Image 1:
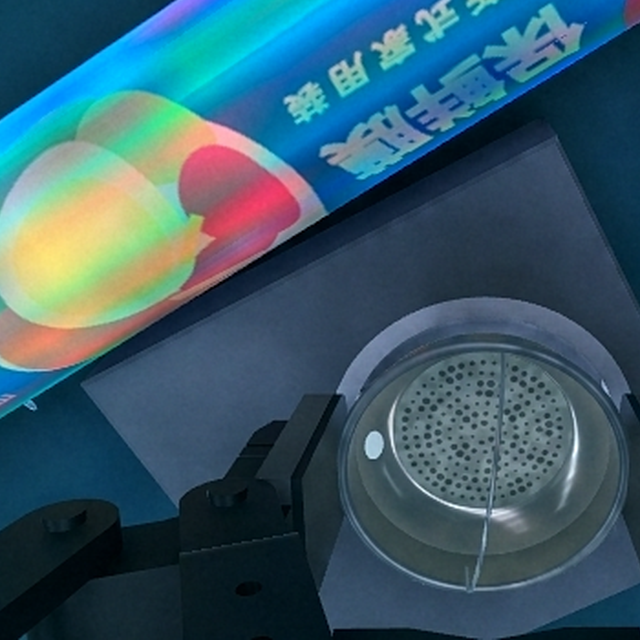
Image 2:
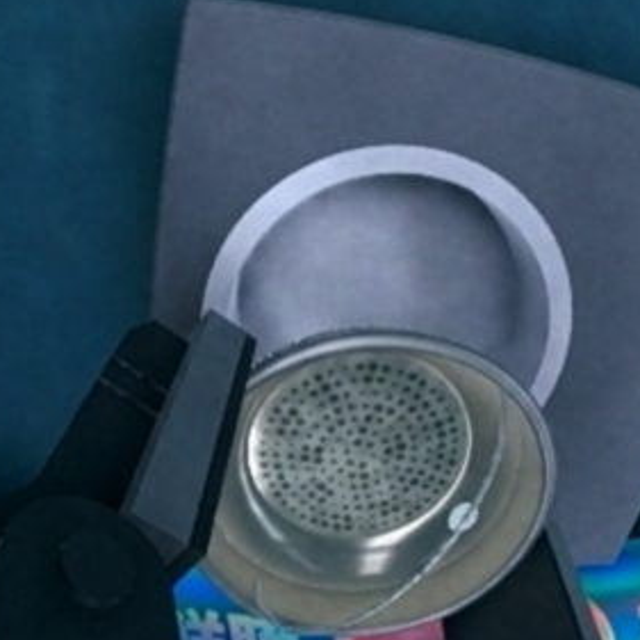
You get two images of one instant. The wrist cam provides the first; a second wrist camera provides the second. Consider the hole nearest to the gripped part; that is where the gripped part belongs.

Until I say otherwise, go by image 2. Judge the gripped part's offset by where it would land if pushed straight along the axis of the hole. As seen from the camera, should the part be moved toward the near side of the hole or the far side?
near
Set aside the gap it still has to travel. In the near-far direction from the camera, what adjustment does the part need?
Move it nearer the camera.
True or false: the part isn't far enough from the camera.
False
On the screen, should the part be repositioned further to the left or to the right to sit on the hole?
It should be repositioned further to the right.
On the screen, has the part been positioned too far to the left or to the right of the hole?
It has been positioned too far to the left.
